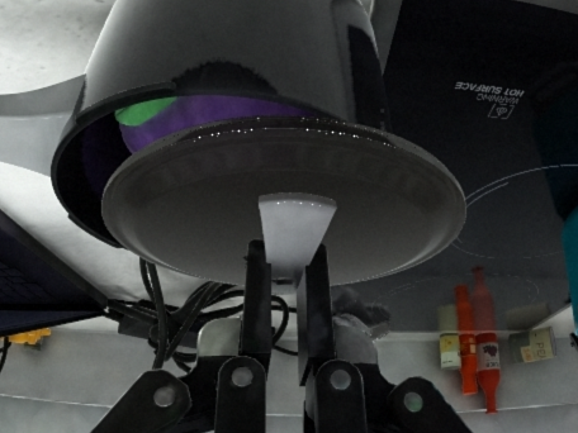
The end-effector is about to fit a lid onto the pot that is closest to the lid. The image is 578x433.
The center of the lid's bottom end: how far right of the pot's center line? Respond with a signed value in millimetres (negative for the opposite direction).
+19.4
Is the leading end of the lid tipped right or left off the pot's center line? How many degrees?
left, 1 degree
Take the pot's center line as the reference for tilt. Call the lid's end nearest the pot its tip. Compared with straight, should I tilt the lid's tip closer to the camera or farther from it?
Farther from the camera.
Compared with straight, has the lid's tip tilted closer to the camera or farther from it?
Closer to the camera.
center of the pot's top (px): (223, 207)
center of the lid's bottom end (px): (283, 219)
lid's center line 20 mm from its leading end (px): (283, 279)
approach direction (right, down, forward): [0.01, -0.92, 0.38]
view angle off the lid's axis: 65 degrees
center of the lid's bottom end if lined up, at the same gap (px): (222, 220)
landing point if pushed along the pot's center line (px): (283, 206)
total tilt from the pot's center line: 2 degrees
